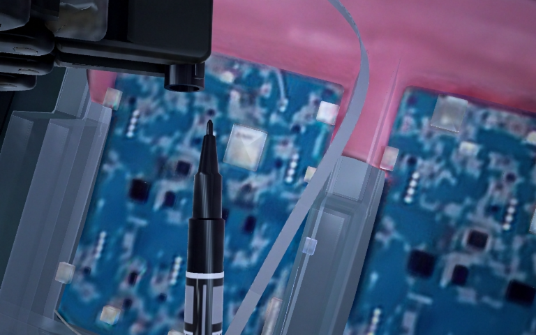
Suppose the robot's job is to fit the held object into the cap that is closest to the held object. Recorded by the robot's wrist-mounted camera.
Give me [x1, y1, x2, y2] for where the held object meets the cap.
[140, 30, 330, 220]
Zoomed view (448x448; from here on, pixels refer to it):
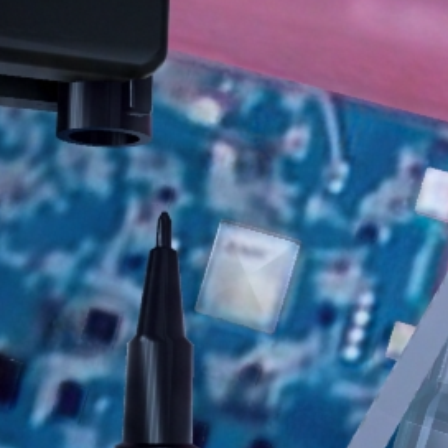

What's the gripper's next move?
Shift the held object 7.2 mm to the left and 3.3 mm further from the camera. Then slide it straight in.
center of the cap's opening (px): (104, 137)
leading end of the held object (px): (164, 211)
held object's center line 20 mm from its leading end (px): (158, 388)
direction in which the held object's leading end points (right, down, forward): [0.03, -1.00, 0.07]
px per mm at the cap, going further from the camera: 1.8
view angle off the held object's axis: 81°

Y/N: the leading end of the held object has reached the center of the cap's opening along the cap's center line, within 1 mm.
no
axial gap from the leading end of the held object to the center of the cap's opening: 8.8 mm
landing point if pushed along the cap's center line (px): (168, 134)
